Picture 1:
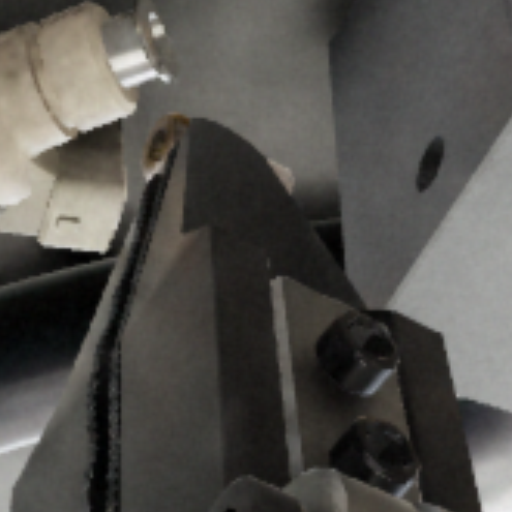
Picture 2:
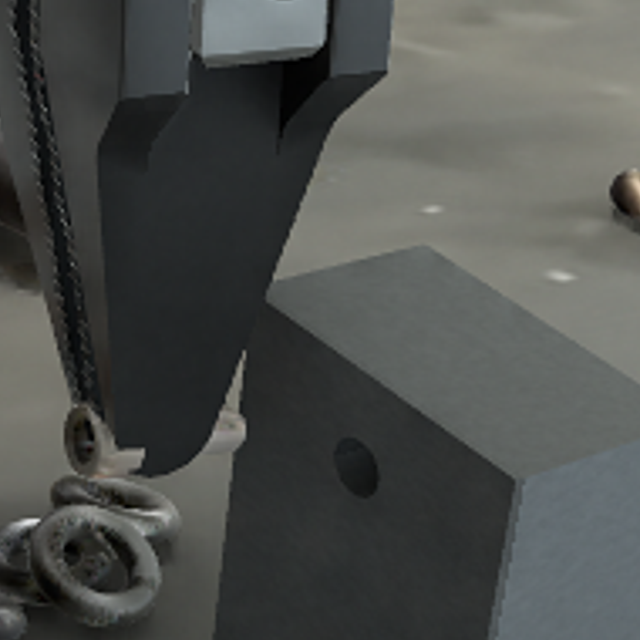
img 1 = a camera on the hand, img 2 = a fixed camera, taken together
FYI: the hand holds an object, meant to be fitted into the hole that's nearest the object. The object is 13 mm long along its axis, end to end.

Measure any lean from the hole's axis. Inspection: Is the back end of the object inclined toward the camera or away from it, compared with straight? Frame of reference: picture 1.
The back end is inclined 10° toward the camera.
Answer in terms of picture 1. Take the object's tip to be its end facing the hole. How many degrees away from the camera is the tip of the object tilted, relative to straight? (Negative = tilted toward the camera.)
10°
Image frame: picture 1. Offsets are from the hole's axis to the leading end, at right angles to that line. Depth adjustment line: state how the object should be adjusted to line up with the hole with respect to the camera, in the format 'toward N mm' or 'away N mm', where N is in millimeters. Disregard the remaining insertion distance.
away 6.1 mm
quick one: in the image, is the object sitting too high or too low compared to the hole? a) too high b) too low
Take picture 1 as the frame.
b
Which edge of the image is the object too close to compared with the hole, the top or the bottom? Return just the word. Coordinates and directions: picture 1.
bottom
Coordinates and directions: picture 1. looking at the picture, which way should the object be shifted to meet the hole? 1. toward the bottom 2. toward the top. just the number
2
